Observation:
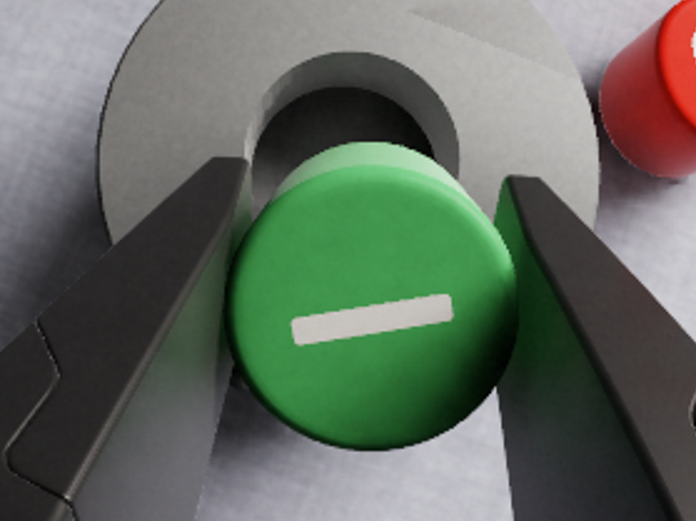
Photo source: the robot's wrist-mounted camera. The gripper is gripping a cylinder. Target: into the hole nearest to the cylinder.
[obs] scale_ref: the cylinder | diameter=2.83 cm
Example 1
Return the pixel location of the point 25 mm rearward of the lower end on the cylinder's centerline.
(371,306)
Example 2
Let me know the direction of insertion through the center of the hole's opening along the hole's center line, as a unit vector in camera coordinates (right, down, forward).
[0.00, 0.05, 1.00]
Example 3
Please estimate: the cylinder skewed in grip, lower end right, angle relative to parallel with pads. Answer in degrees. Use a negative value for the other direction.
1
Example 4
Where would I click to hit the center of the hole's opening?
(353,153)
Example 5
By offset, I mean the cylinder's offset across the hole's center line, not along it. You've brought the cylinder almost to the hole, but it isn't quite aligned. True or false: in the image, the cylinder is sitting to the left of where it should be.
False
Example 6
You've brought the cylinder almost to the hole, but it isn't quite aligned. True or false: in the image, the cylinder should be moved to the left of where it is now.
True
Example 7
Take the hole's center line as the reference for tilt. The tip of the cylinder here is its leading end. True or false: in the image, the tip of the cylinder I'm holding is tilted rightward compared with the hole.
True
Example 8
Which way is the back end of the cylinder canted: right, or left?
It's canted left.
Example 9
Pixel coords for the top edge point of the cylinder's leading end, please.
(368,140)
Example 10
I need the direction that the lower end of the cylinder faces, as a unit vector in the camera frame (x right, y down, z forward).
[0.08, -0.25, 0.97]
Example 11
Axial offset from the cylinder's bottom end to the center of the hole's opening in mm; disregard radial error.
Can't tell exactly when looking along the axis: roughly 0 to 10 mm. A side view would settle it.
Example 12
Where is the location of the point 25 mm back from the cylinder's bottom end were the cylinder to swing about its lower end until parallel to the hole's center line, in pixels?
(394,230)
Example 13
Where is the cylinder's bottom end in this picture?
(369,253)
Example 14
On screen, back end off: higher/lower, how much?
Lower, 17°
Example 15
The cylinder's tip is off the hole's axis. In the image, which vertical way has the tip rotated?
Up
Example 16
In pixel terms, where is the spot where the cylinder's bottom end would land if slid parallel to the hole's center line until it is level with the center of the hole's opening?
(364,257)
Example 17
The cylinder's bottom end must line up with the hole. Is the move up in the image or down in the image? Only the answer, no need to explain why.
up
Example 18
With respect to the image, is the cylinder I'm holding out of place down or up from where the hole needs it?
down
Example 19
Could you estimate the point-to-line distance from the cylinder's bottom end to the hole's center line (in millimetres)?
14.2 mm
